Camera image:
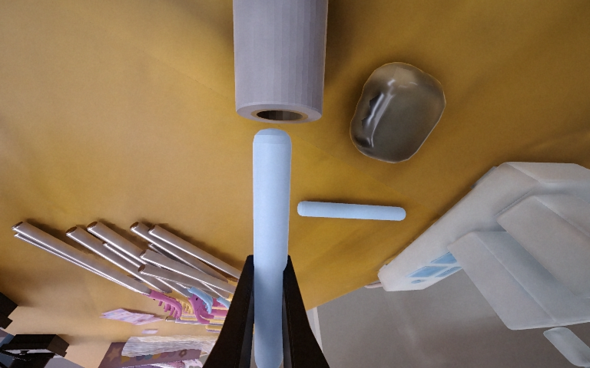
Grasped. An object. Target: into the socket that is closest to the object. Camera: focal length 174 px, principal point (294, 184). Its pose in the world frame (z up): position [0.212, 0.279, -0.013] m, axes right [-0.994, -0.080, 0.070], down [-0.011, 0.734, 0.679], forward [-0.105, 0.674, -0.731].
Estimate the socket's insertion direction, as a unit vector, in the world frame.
[0.00, -0.84, -0.55]
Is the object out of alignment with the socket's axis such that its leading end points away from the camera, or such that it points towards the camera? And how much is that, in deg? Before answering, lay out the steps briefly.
Leading end at (272, 128)
50 mm back along its center line: (270, 257)
If it were straight, that would be at (271, 260)
The difference has a component of 3.3 px away from the camera
At about 1.47 px/mm, that's 3.3 / 1.47 = 2.2 mm
Its rear end leans asin(2.2 / 50) = 3° that way, so its leading end points towards the camera
Answer: 3° towards
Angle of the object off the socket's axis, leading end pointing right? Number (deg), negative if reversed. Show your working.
Leading end at (272, 128)
50 mm back along its center line: (270, 257)
If it were straight, that would be at (271, 260)
The difference has a component of 1.1 px left
At about 2.53 px/mm, that's 1.1 / 2.53 = 0.4 mm
Its rear end leans asin(0.4 / 50) = 0° that way
Answer: 0
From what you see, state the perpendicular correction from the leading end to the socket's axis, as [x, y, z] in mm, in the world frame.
[-2.4, 0.4, -0.5]
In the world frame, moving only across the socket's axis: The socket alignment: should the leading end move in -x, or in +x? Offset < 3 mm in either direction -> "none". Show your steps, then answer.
Move right ≈ 2.4 mm, along [-1.00, 0.00, 0.00]
Move away from the camera ≈ 0.6 mm, along [0.00, 0.55, -0.84]
x: 2.4 × -1.0 + 0.6 × 0.0 = -2.4 mm
Answer: none
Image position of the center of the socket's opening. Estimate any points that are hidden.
(279, 116)
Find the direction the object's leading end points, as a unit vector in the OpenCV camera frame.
[0.04, -0.98, -0.20]
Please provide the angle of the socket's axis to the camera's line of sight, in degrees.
78
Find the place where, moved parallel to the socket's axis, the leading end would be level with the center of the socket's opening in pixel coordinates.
(273, 115)
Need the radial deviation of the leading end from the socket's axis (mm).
2.5
